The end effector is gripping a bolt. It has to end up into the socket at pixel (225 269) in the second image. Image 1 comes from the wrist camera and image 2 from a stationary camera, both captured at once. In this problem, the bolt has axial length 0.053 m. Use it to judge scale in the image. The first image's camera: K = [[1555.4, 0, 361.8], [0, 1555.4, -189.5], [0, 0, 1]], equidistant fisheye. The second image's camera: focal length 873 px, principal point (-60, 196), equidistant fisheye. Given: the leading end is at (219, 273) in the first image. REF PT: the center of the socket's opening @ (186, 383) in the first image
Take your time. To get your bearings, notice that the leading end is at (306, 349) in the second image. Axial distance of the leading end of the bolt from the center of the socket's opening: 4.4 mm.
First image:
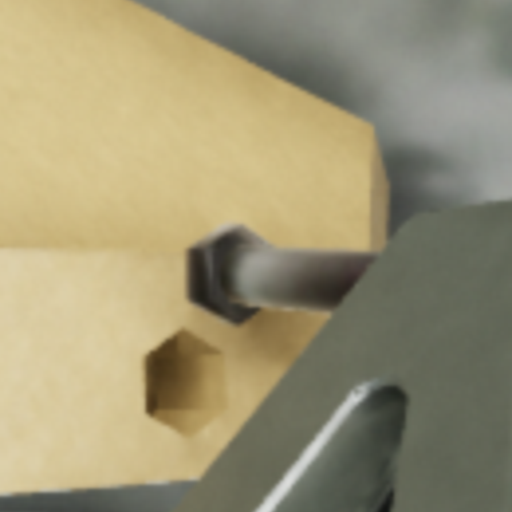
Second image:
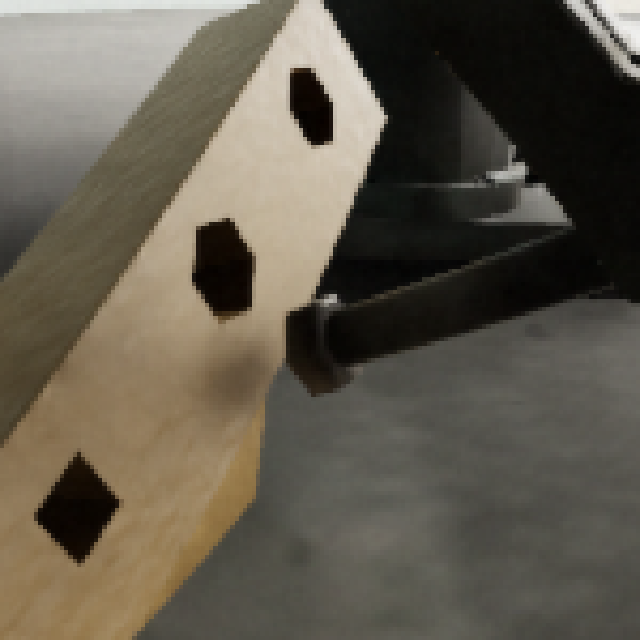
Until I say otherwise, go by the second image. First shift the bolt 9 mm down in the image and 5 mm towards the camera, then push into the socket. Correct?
No. That move goes the wrong way. Tilt the bolt's tail end 8.3° down in the image, pivoting on its leading end. Shift the bolt 9 mm up in the image and 5 mm towards the camera. Then slide it straight in.
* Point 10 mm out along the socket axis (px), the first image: (252, 380)
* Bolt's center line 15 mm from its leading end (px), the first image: (316, 280)
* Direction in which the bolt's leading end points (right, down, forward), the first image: [-0.61, 0.20, 0.77]
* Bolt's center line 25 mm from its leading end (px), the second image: (546, 273)
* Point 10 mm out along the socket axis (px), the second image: (314, 252)
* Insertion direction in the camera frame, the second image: [-0.55, 0.20, 0.81]
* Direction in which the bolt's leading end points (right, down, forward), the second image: [-0.52, 0.34, 0.79]
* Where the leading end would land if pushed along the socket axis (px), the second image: (268, 353)
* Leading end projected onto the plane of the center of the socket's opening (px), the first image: (191, 276)
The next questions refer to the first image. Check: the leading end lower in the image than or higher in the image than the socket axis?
Higher
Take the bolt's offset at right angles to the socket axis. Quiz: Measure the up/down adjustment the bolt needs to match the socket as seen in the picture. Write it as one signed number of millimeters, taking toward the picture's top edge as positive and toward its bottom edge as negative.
-10 mm
